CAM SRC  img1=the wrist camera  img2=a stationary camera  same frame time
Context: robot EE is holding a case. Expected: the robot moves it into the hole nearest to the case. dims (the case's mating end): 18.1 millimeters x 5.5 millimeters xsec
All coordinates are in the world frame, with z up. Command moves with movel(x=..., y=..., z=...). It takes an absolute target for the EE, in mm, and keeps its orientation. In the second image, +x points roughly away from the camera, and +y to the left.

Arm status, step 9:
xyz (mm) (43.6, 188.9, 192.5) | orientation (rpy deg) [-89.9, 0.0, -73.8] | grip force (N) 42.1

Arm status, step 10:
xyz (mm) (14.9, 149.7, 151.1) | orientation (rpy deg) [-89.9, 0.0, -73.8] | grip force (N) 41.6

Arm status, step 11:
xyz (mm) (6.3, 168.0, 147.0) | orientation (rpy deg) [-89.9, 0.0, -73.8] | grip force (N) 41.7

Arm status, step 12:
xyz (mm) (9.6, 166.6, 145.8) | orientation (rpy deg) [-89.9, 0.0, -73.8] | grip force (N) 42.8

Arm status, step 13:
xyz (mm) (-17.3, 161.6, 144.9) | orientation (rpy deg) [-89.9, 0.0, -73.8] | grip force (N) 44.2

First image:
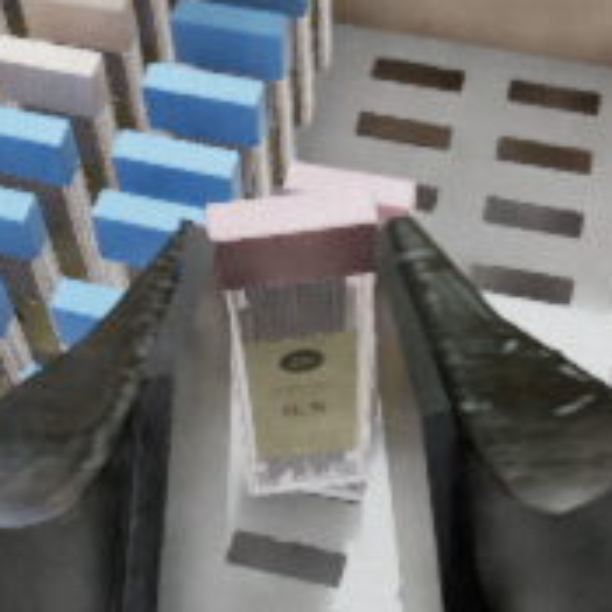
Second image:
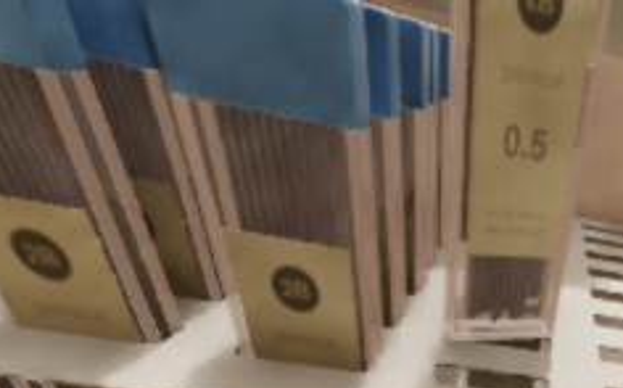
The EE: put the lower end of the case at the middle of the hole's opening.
movel(x=-17.0, y=161.2, z=143.8)
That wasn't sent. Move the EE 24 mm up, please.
movel(x=-17.3, y=161.6, z=168.9)
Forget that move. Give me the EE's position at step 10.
(14.9, 149.7, 151.1)
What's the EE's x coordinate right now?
-17.3 mm
